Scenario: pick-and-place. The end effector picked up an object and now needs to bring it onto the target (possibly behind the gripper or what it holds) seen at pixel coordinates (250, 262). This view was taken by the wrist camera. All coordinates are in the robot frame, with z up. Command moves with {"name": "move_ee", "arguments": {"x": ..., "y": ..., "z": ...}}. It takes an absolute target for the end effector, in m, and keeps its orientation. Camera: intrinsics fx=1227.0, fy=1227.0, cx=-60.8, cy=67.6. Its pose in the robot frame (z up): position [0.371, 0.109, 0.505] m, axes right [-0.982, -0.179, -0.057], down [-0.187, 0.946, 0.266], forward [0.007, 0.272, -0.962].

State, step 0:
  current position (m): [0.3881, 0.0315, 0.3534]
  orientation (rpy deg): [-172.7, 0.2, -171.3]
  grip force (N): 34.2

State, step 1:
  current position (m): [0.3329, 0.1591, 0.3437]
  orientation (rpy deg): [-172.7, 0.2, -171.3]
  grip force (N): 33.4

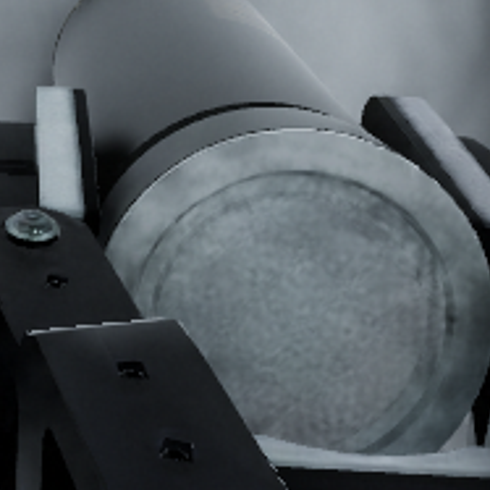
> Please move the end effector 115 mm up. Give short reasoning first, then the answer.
Now at [0.3329, 0.1591, 0.3437]
Move by [0.0000, 0.0000, 0.1150]
x: 0.3329 + 0.0000 = 0.3329
y: 0.1591 + 0.0000 = 0.1591
z: 0.3437 + 0.1150 = 0.4587
So: {"name": "move_ee", "arguments": {"x": 0.3329, "y": 0.1591, "z": 0.4587}}
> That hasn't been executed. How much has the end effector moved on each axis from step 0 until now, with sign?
[-0.0552, 0.1276, -0.0097]
